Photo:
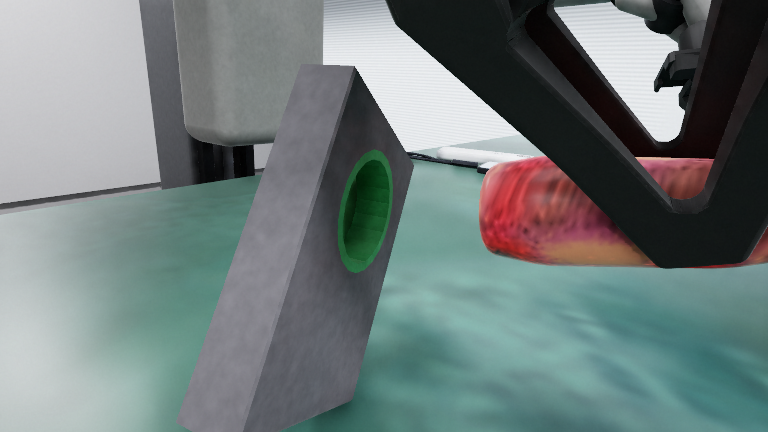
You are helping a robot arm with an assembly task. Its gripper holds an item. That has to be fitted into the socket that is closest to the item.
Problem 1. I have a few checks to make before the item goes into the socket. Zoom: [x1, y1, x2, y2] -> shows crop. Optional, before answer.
[280, 22, 690, 432]
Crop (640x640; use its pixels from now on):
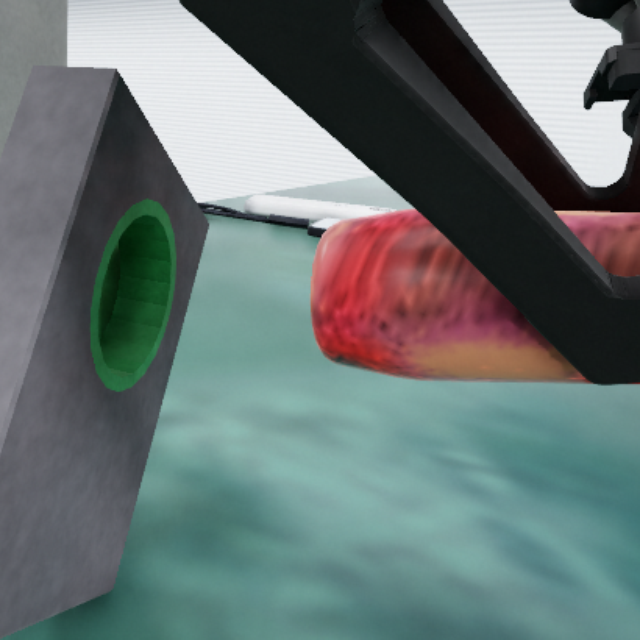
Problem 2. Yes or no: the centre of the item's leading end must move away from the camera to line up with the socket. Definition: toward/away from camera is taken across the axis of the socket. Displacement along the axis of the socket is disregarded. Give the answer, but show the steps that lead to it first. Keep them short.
Leading end at [326, 292], socket at [139, 296]
Gap along the axis ≈ 33.1 mm
Pushed straight in, it lands at [165, 265]
Its miss has a component of 20.3 px away from the camera
Scale that way ≈ 1.93 px/mm
Offset = 20.3 / 1.93 = 10.5 mm
Answer: no
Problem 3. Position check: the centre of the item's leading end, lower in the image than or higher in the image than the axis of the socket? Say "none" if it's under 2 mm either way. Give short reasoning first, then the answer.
Leading end at [326, 292], socket at [139, 296]
Gap along the axis ≈ 33.1 mm
Pushed straight in, it lands at [165, 265]
Its miss has a component of 34.6 px up in the image
Scale that way ≈ 5.0 px/mm
Offset = 34.6 / 5.0 = 6.9 mm
Answer: higher
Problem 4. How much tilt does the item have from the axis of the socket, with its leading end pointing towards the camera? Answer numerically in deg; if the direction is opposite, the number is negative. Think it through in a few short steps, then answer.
If it were straight, the item would be seen about 84° from end-on
It's seen about 75° from end-on
Its rear end leans 84 - 75 = 9° towards the camera, so its leading end points away from the camera
Answer: -9
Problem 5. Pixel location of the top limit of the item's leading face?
[329, 224]
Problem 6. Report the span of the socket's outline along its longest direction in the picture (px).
165
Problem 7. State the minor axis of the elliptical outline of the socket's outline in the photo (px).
67
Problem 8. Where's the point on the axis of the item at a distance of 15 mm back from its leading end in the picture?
[412, 294]
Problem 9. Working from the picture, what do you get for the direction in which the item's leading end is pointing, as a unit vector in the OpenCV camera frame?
[-0.86, -0.03, 0.52]
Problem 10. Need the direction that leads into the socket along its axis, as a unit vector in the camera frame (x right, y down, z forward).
[-0.91, -0.17, 0.37]
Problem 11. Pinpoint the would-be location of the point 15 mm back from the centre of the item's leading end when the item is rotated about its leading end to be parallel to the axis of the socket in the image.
[412, 306]
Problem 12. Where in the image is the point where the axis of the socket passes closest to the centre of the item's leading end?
[312, 329]
